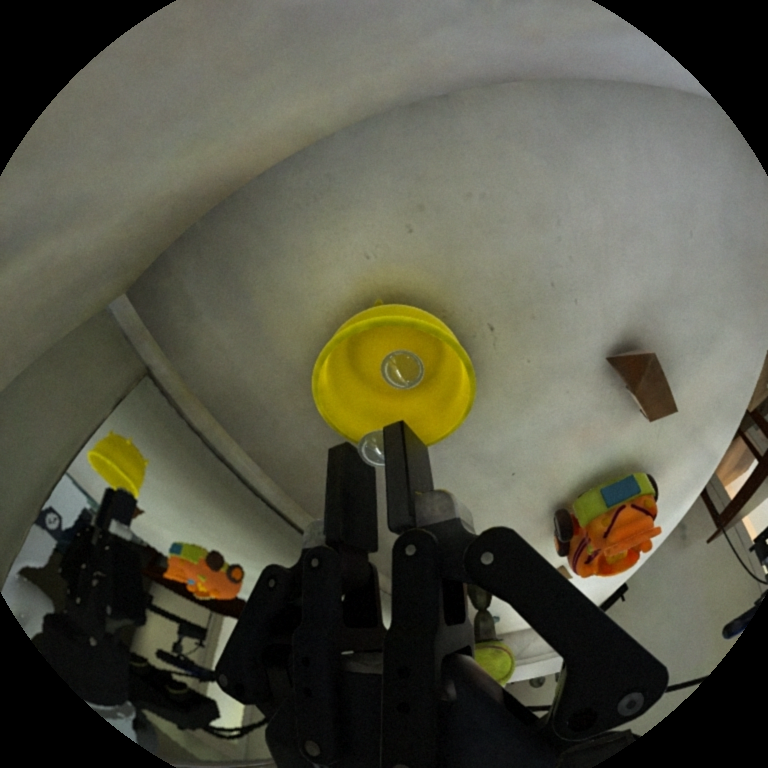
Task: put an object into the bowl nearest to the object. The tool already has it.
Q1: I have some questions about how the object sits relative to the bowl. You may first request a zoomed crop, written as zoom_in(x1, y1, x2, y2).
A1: zoom_in(230, 290, 570, 630)
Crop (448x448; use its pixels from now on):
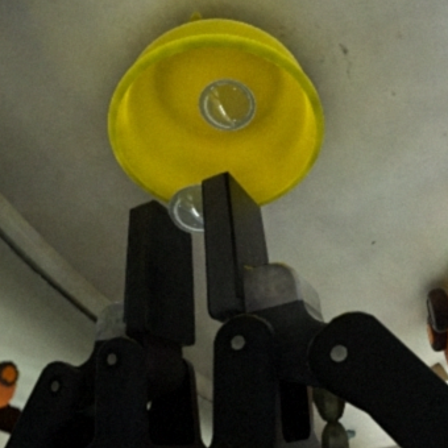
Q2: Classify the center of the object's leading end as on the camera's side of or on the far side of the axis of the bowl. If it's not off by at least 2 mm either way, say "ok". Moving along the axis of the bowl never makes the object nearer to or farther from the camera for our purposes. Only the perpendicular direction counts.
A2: Far side
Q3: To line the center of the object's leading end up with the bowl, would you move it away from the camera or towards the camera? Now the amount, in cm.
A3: 2.0 cm towards
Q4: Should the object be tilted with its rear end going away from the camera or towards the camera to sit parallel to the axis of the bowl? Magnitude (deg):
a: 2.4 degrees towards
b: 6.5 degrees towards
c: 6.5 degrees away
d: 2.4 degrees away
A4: b
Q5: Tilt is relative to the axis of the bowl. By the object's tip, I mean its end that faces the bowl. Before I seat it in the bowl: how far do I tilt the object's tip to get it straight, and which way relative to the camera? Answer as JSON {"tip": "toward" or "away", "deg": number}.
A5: {"tip": "away", "deg": 6.5}
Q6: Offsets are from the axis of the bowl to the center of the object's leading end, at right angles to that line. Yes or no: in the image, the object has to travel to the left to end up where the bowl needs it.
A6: No
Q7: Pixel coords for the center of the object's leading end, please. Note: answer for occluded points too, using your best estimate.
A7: (202, 200)
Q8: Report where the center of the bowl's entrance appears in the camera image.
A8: (215, 141)
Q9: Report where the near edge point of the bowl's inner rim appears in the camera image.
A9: (221, 48)
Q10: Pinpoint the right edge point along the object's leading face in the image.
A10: (235, 200)
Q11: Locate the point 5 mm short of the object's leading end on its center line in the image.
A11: (203, 214)
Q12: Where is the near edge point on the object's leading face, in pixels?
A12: (204, 179)
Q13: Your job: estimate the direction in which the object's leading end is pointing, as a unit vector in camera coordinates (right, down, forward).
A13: [-0.02, -0.67, 0.74]
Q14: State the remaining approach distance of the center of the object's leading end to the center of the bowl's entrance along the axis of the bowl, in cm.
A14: 0.3 cm
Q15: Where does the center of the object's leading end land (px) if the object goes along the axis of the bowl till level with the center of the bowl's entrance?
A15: (203, 192)
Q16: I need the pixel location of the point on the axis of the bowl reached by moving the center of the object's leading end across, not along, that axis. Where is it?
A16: (215, 149)
